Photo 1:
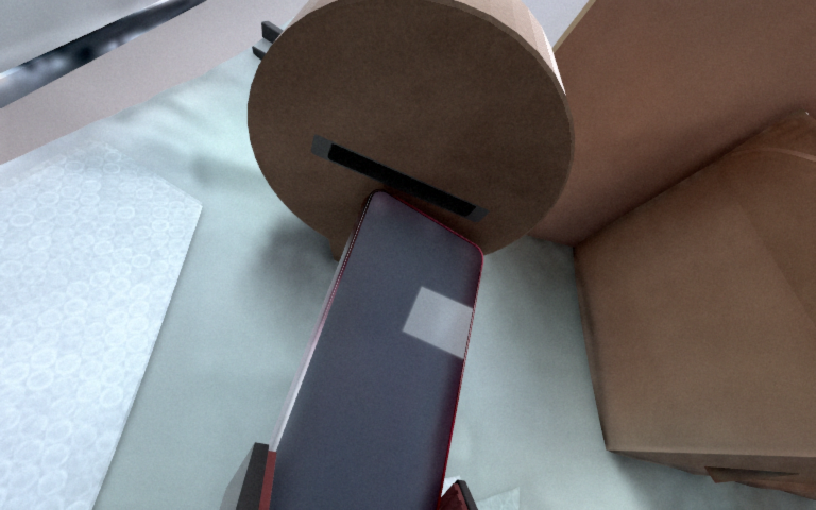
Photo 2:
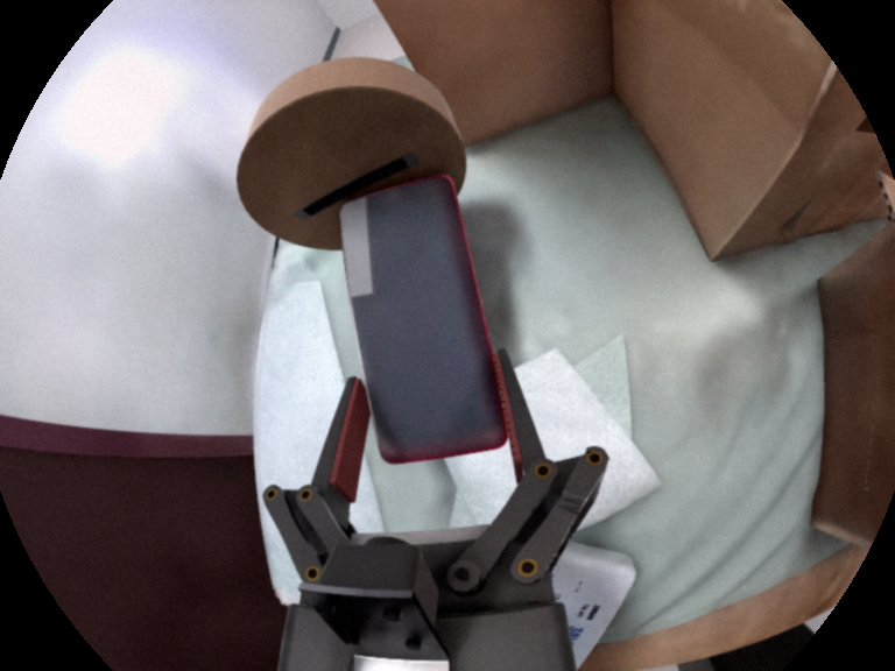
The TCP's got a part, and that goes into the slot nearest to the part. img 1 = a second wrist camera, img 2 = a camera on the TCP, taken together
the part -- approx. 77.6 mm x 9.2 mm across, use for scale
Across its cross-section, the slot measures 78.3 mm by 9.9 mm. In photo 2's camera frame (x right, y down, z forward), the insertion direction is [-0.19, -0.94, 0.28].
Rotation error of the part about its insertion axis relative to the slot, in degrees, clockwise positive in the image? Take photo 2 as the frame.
+11
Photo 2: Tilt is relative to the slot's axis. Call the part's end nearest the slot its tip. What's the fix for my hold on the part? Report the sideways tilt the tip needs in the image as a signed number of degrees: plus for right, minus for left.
2°
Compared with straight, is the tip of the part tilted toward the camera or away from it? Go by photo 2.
The tip is tilted 12° toward the camera.
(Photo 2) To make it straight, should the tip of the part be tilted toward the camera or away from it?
The tip should be tilted 12° away from the camera.
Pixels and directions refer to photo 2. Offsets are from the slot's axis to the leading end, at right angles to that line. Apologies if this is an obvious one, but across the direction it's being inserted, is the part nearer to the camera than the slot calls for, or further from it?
further
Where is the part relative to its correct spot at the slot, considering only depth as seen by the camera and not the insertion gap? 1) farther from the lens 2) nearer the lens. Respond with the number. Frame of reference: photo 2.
1
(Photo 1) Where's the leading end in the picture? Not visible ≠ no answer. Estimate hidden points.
(430, 221)
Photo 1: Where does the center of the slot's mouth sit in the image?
(405, 183)
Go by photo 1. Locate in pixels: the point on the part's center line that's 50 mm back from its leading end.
(407, 307)
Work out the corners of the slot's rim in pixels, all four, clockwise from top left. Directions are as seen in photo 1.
(331, 142), (476, 206), (466, 217), (326, 158)
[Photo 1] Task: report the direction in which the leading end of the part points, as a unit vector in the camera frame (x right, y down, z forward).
[0.26, -0.88, 0.40]
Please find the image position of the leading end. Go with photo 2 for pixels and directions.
(393, 189)
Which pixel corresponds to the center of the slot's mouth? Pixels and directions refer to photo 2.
(352, 187)
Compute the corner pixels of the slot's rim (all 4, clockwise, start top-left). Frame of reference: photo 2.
(301, 209), (402, 157), (409, 167), (310, 216)
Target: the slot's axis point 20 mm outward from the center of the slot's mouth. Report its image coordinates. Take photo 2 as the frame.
(353, 210)
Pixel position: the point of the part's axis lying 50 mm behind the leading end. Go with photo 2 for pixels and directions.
(406, 259)
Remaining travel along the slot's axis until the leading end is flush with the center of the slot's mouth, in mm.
4 mm
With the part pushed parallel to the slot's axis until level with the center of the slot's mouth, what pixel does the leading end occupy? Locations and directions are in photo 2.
(393, 185)
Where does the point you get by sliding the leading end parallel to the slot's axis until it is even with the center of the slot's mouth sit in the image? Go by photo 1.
(431, 216)
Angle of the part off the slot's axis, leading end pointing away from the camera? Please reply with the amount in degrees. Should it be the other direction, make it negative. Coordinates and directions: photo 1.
-10
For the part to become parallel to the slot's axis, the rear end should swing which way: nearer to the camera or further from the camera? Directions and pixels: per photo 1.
Nearer
